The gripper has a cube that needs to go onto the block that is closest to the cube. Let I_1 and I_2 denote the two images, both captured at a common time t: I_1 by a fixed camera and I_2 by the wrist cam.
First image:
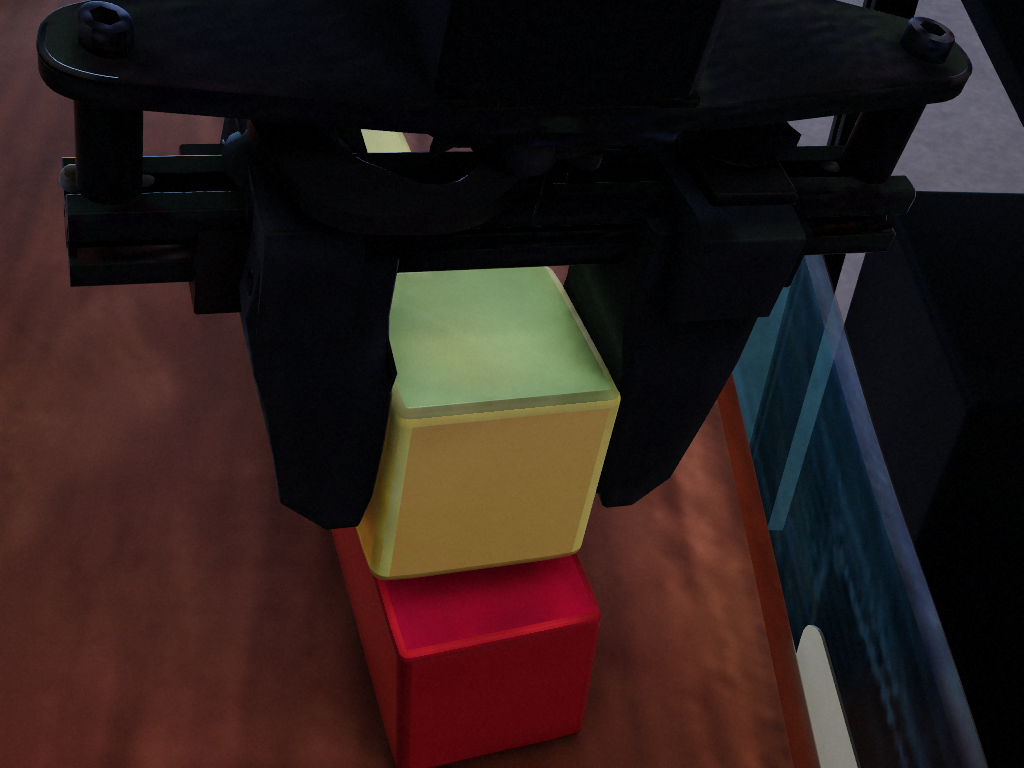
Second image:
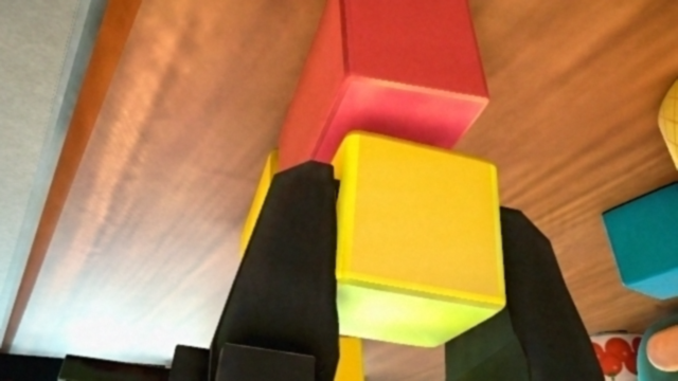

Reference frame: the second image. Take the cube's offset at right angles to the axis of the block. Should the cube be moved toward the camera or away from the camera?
away from the camera

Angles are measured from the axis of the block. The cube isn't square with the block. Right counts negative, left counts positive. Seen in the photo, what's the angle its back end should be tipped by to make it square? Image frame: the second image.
-6.6°

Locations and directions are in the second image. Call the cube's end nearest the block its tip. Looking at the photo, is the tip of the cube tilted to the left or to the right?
To the right.

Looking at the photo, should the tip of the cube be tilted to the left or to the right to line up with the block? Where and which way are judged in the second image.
To the left.

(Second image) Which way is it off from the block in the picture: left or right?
Right

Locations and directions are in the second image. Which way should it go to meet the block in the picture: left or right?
Left
